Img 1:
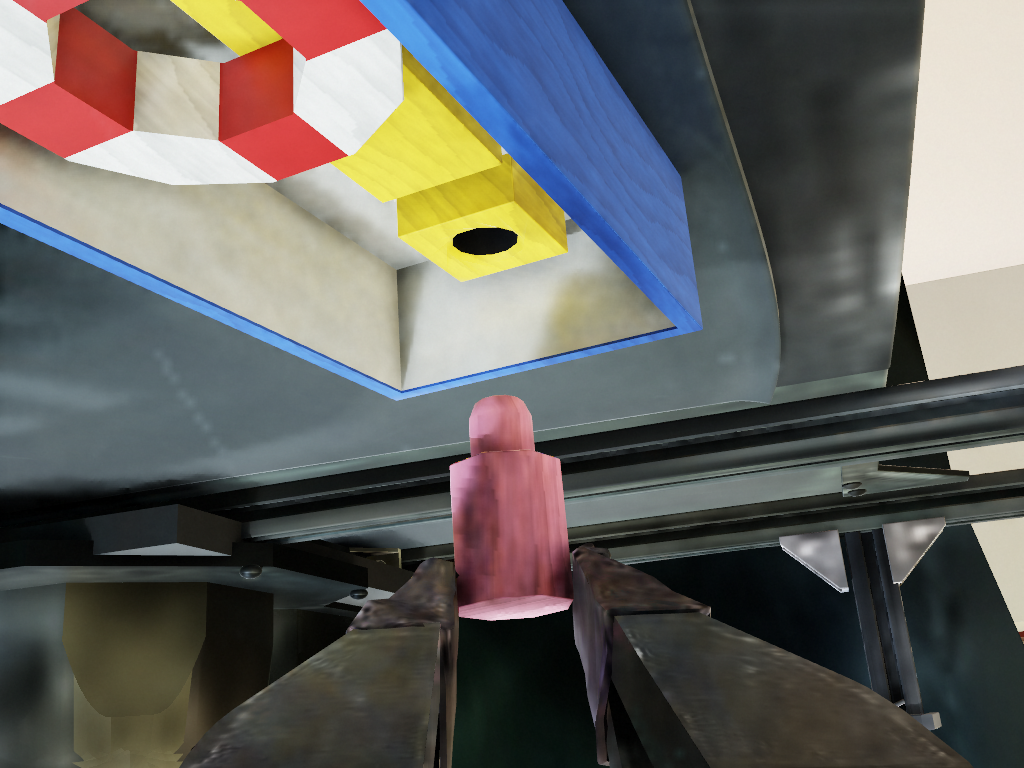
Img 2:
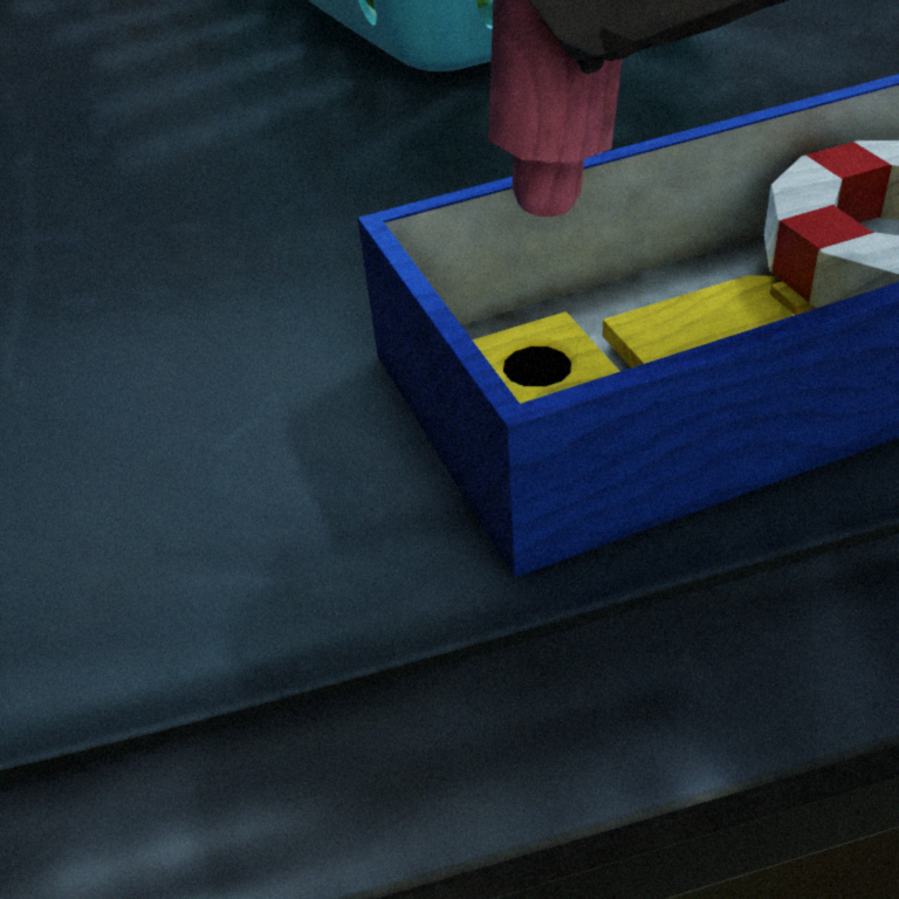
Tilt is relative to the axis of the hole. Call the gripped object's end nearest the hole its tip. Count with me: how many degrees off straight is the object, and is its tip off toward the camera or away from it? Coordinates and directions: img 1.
5 degrees, away from the camera.
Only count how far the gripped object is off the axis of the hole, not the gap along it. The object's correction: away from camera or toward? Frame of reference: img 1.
Away from the camera.
